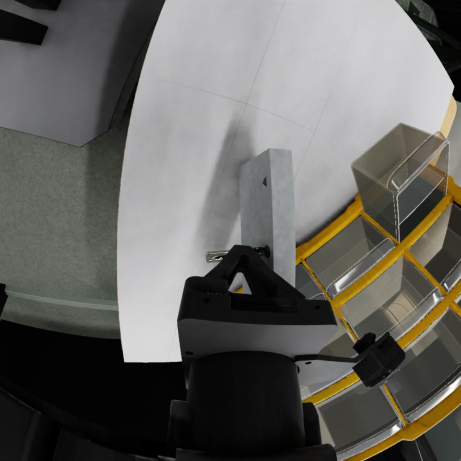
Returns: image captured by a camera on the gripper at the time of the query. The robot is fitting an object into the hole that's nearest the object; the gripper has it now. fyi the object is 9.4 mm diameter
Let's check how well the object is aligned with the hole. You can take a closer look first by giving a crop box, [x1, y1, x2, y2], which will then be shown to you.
[220, 210, 320, 310]
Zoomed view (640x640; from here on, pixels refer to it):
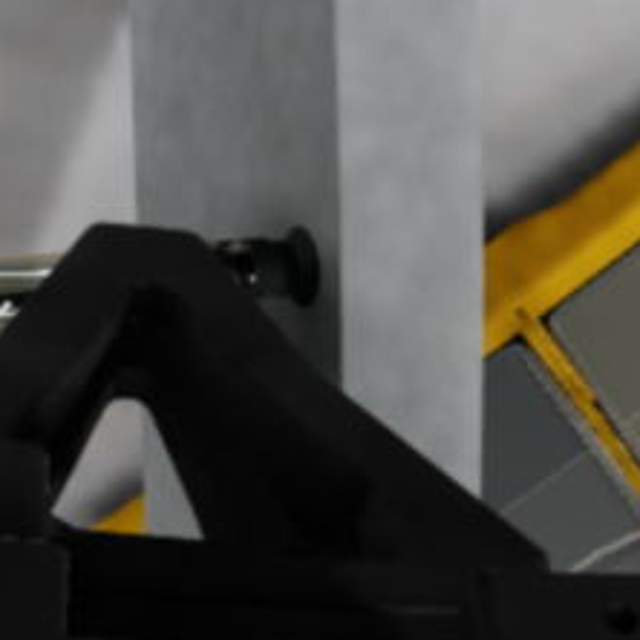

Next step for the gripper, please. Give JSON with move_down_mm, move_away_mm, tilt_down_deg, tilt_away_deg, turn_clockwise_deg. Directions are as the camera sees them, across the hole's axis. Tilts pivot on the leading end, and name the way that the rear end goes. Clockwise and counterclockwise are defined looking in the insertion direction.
{"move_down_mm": -0.1, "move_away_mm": -2.4, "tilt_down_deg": 0, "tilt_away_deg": -1, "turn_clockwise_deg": 0}
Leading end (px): [289, 268]
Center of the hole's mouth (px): [301, 266]
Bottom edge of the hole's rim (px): [304, 308]
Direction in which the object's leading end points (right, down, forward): [0.96, -0.06, 0.27]
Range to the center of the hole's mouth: 19.5 cm
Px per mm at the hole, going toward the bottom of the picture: 7.6
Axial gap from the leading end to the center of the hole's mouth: 0.6 mm
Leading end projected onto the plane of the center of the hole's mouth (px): [293, 268]
